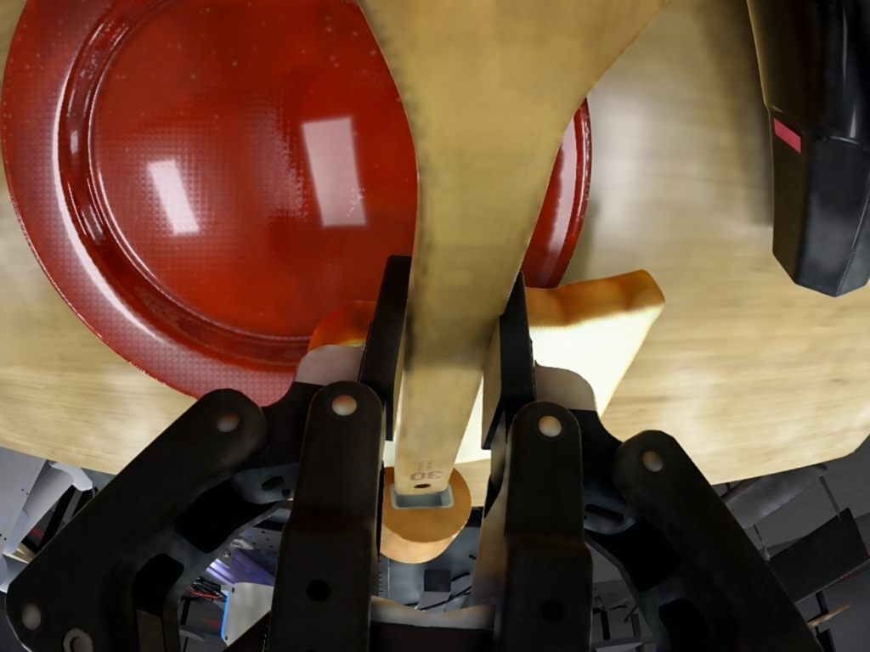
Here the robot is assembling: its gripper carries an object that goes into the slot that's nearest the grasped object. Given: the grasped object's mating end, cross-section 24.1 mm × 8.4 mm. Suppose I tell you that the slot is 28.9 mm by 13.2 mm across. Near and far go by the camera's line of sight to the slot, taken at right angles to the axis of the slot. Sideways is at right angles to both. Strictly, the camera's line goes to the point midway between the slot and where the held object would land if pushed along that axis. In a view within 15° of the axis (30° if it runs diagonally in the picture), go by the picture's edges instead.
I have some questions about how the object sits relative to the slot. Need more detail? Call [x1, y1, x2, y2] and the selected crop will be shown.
[360, 360, 530, 530]
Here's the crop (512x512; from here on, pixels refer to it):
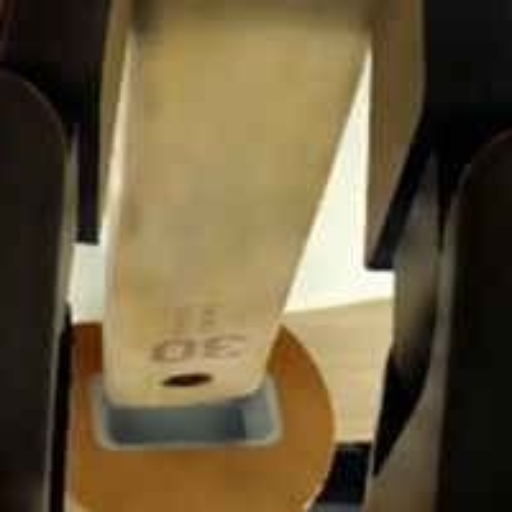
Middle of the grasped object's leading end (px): [180, 383]
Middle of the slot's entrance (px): [186, 408]
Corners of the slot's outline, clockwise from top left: [98, 375], [260, 372], [274, 439], [108, 445]
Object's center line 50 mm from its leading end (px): [199, 273]
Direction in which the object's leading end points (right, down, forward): [-0.08, 0.60, 0.80]
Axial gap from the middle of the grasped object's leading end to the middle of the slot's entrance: 13.8 mm
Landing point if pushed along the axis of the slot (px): [161, 420]
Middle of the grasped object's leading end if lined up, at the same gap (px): [206, 371]
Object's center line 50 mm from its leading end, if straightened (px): [267, 209]
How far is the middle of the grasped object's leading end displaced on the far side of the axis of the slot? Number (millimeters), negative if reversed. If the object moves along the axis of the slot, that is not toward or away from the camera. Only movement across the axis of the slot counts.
-4.3
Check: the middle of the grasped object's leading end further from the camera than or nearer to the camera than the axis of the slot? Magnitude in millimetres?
Nearer, 4.3 mm
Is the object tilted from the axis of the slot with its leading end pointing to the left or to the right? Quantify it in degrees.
Right, 4°
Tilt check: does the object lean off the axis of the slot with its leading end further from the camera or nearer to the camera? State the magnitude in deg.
Further, 15°
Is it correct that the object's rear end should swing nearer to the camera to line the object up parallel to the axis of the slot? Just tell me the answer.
No
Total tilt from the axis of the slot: 16°
